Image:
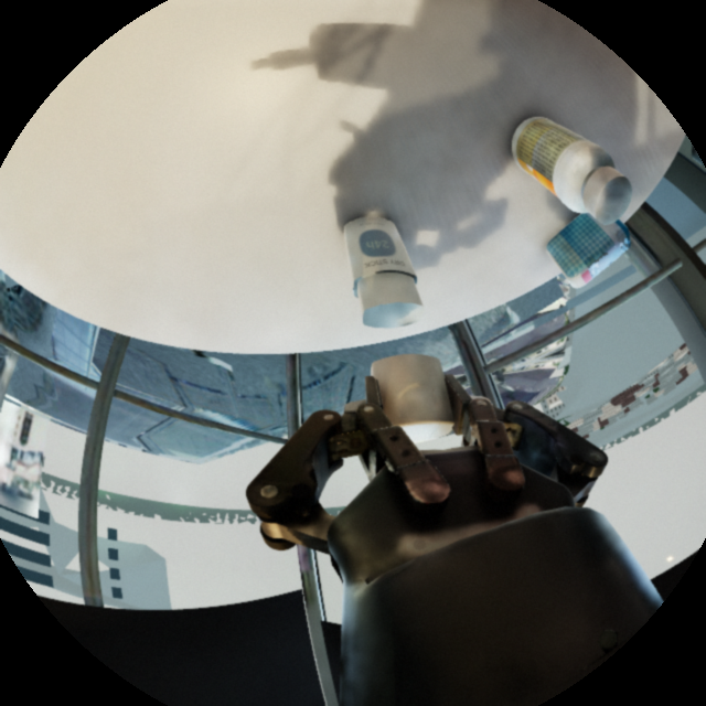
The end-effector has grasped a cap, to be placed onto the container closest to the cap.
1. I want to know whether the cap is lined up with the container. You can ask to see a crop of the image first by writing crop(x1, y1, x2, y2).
crop(300, 290, 500, 490)
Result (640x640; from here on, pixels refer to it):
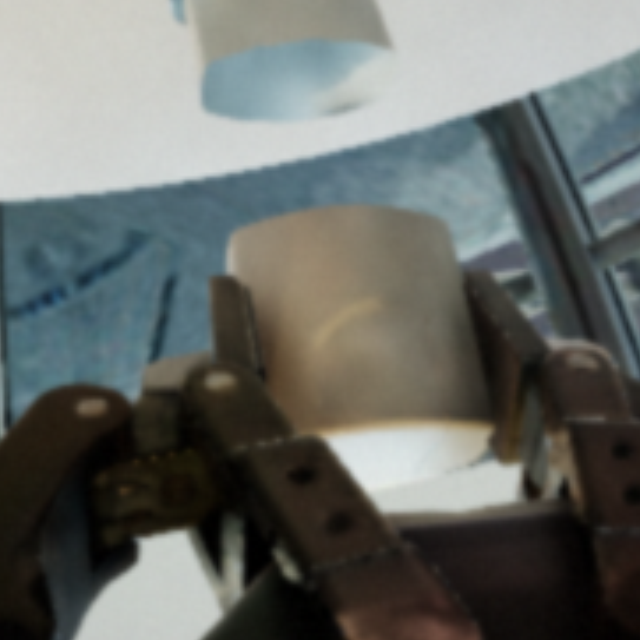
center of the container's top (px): (300, 83)
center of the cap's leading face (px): (337, 249)
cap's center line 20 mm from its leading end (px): (351, 336)
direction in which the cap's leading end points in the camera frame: [-0.03, -0.79, 0.61]
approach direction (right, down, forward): [-0.11, -0.84, 0.53]
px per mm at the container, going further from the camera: 3.1
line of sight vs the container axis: 52.2 deg
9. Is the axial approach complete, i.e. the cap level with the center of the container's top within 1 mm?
no
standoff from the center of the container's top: 27.4 mm
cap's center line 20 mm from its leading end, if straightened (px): (358, 340)
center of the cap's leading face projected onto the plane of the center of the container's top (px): (311, 139)
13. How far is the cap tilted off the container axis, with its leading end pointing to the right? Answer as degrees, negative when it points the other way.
3.1
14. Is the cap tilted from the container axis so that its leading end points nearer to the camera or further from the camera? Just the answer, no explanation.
further
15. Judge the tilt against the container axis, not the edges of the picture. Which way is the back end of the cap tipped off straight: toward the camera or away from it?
The back end is tipped toward the camera.
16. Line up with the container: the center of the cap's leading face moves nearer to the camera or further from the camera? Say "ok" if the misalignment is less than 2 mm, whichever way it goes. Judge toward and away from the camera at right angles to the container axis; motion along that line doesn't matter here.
nearer
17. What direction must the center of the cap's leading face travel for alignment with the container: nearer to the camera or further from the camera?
nearer
